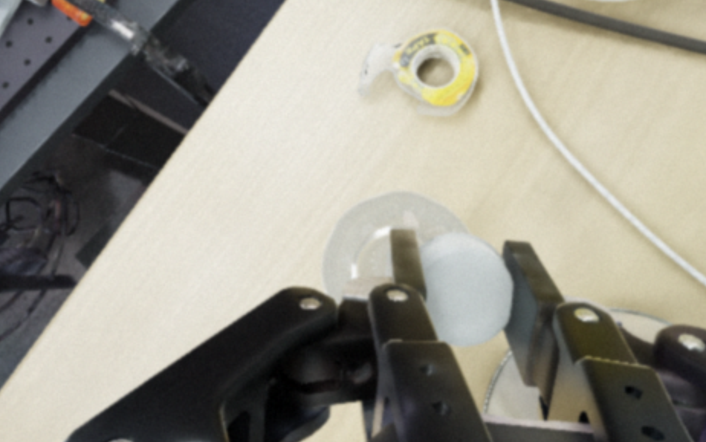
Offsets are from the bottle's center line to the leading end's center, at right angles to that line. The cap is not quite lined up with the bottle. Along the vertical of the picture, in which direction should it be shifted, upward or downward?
Upward
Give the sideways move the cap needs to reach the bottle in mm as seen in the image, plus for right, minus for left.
-17.5 mm
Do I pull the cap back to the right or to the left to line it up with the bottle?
left
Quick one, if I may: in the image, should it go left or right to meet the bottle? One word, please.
left
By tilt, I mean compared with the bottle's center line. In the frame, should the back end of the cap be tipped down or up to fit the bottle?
up
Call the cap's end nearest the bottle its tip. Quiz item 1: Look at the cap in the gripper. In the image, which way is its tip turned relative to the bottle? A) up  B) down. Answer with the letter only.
A
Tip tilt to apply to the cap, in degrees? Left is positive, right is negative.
-4°
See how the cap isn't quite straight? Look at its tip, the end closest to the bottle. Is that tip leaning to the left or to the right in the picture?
Left
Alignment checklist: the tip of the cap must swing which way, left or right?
right
